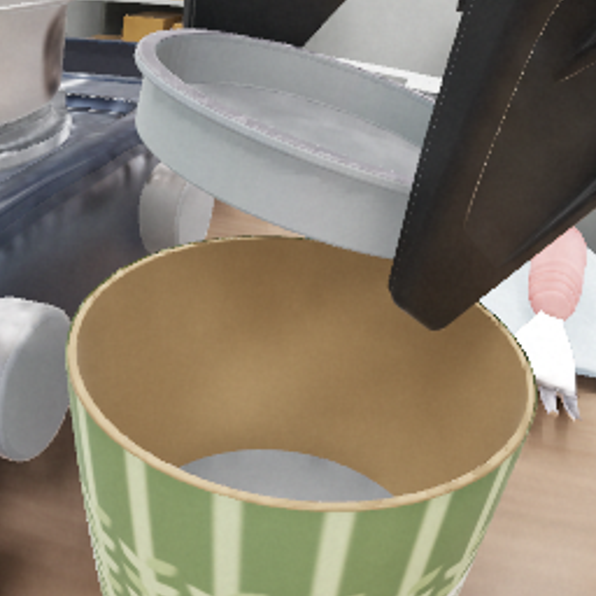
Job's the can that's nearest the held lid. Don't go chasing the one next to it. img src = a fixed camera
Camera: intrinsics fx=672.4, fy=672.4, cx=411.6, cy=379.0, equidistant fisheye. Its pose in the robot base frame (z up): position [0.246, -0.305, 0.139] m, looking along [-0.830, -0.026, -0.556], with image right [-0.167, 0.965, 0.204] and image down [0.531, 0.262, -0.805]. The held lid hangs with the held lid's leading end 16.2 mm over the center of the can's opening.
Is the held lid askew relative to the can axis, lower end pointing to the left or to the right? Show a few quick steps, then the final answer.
Lower end at (323, 162)
10 mm back along its center line: (346, 103)
If it were straight, that would be at (334, 100)
The difference has a component of 13.1 px to the right
At about 6.74 px/mm, that's 13.1 / 6.74 = 1.9 mm
Its top leans asin(1.9 / 10) = 11° that way, so its lower end points to the left
Answer: left
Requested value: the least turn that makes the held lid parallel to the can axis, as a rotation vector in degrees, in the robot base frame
[11, 2, 0]
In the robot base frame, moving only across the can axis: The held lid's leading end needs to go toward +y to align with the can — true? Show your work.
Move to the right ≈ 1.4 mm, along [-0.24, 0.97, 0.00]
Move away from the viewer ≈ -24.2 mm, along [-0.97, -0.24, 0.00]
y: 1.4 × 0.97 + -24.2 × -0.24 = 7.2 mm
Answer: yes
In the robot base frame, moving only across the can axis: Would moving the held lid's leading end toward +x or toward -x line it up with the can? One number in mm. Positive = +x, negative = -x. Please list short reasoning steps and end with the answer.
Move to the right ≈ 1.4 mm, along [-0.24, 0.97, 0.00]
Move away from the viewer ≈ -24.2 mm, along [-0.97, -0.24, 0.00]
x: 1.4 × -0.24 + -24.2 × -0.97 = 23.1 mm
Answer: 23.1
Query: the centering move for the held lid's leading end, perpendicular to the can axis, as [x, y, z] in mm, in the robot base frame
[23.2, 7.1, 0.0]
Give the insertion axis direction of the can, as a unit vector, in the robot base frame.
[0.00, 0.00, -1.00]
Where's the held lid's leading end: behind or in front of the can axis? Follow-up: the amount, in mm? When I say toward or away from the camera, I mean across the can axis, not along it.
24.2 mm behind
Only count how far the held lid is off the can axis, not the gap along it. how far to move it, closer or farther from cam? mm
closer, 24.2 mm
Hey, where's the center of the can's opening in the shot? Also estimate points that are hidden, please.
(307, 335)
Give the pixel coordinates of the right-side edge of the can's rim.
(524, 365)
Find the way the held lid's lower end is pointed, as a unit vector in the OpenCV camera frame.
[-0.39, 0.76, 0.52]
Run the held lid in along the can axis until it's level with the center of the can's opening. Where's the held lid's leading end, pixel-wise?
(308, 256)
